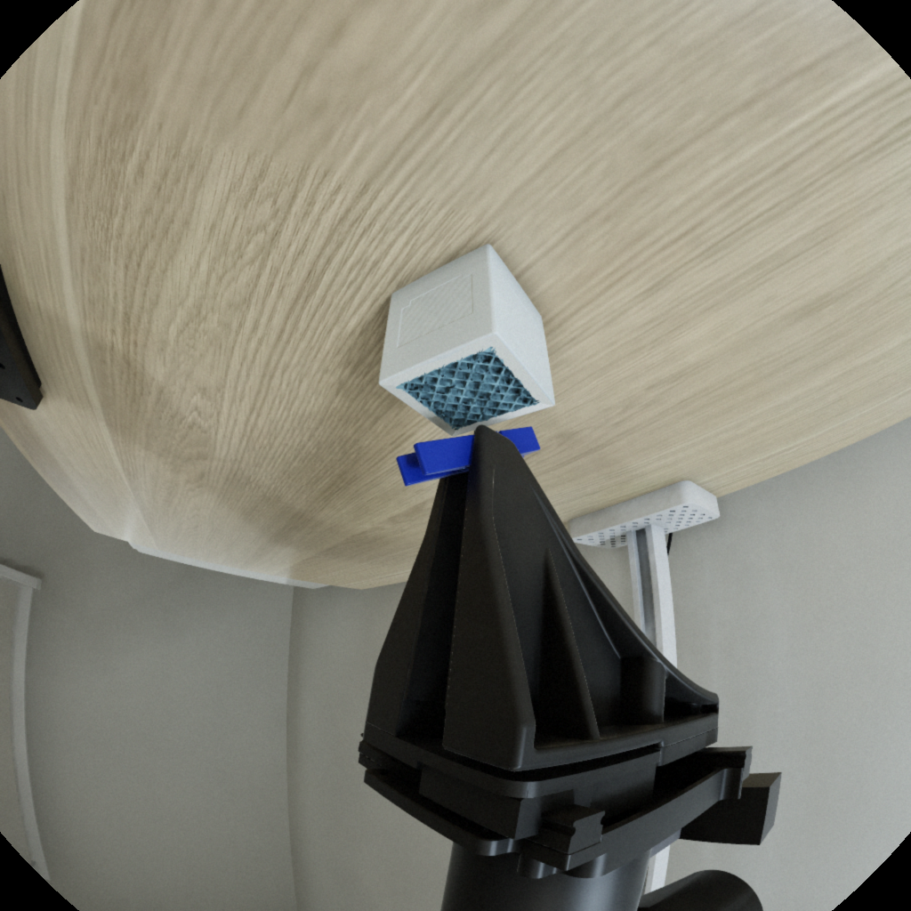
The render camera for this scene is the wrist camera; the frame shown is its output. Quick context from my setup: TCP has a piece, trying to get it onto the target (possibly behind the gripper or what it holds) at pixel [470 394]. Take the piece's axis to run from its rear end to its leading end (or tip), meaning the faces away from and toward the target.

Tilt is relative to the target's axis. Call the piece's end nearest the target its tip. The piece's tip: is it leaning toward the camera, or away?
toward
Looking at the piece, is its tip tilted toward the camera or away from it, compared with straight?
toward
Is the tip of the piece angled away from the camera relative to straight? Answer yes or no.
no
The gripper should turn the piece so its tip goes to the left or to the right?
So the tip goes to the right.
